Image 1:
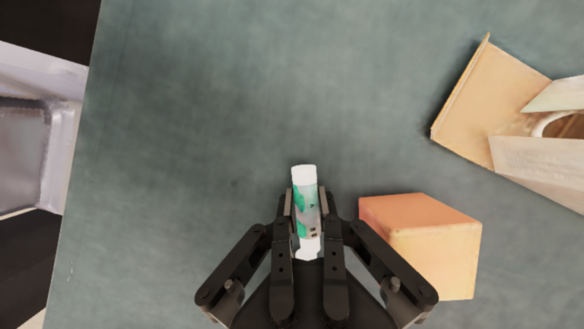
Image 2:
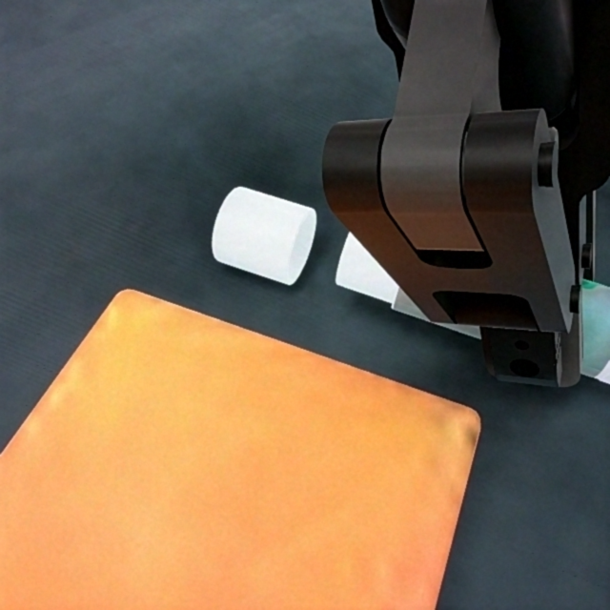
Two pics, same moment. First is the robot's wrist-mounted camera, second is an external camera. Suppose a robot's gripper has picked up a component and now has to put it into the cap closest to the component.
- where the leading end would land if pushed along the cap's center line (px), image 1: (311, 261)
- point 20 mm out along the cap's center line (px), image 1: (304, 237)
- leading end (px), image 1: (310, 248)
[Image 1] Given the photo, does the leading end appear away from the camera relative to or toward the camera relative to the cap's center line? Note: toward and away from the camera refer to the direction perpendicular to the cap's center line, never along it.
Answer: toward
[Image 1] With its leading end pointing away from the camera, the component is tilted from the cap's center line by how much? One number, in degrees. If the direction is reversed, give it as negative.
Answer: -2
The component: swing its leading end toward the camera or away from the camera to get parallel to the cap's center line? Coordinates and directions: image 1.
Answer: away
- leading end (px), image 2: (348, 249)
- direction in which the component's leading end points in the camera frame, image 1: [0.09, 0.98, 0.17]
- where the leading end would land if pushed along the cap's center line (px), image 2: (295, 232)
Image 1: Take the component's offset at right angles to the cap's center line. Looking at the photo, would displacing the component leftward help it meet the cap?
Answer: Yes
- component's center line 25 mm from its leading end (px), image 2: (436, 278)
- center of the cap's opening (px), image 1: (306, 254)
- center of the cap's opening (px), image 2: (301, 247)
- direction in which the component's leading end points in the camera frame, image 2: [-0.93, -0.33, 0.17]
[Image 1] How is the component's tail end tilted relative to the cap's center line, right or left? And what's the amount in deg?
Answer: 1° left
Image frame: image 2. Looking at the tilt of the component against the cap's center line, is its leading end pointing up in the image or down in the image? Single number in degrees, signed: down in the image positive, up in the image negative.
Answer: -1
